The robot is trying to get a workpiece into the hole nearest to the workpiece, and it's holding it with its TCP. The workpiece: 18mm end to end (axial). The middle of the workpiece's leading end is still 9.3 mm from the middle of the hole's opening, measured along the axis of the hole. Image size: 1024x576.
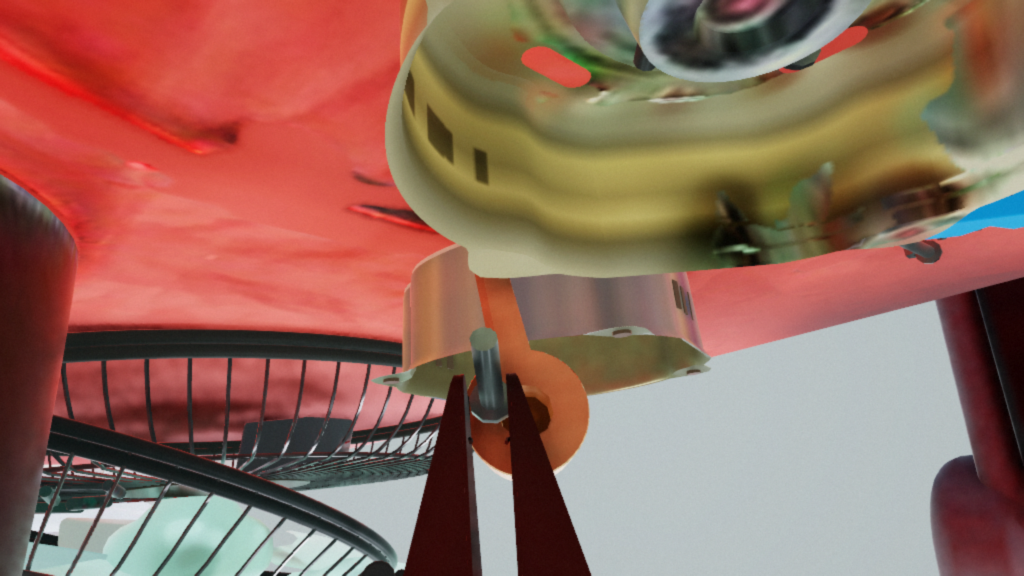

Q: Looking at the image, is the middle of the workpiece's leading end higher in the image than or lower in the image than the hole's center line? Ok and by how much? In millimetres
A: 0.8 mm lower
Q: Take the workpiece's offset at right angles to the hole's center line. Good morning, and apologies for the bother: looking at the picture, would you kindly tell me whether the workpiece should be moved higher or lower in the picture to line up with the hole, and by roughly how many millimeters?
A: Higher, by 0.8 mm
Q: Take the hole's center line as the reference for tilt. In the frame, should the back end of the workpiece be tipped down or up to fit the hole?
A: down
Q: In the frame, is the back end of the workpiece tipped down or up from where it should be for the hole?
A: up
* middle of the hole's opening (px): x=525, y=411
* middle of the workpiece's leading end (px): x=493, y=407
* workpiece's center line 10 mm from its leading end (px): x=487, y=371
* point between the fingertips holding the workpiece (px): x=489, y=371
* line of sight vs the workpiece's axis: 27.0°
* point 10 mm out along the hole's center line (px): x=525, y=401
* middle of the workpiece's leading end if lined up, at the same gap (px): x=525, y=401
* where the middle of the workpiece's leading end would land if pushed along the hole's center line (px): x=496, y=416
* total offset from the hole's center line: 4.6 mm
